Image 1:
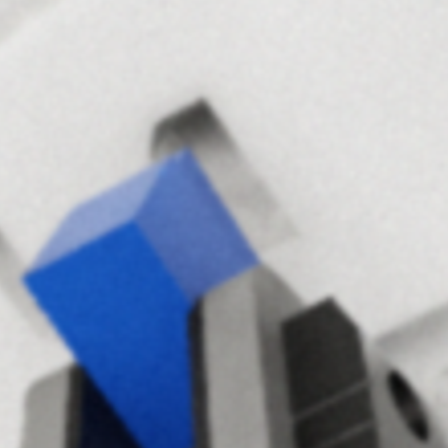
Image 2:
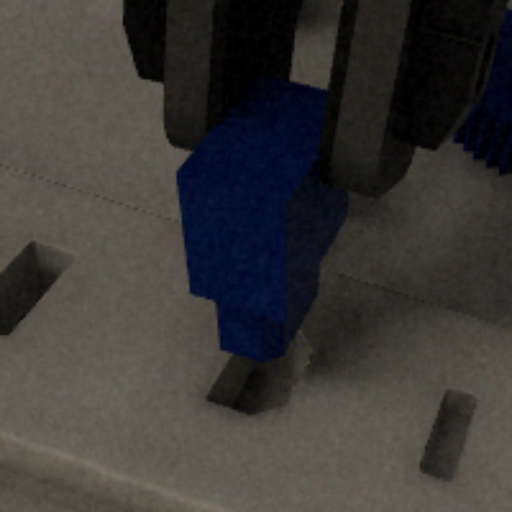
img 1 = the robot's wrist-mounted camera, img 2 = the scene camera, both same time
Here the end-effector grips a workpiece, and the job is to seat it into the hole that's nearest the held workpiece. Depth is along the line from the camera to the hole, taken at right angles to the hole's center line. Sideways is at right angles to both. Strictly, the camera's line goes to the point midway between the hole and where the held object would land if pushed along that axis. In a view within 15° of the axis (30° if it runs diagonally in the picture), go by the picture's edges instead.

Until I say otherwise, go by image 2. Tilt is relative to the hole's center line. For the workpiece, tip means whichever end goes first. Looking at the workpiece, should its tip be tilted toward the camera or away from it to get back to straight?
toward
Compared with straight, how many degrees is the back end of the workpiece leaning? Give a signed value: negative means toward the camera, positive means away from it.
-2°
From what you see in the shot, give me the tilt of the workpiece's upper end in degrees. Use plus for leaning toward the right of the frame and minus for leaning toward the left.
-4°
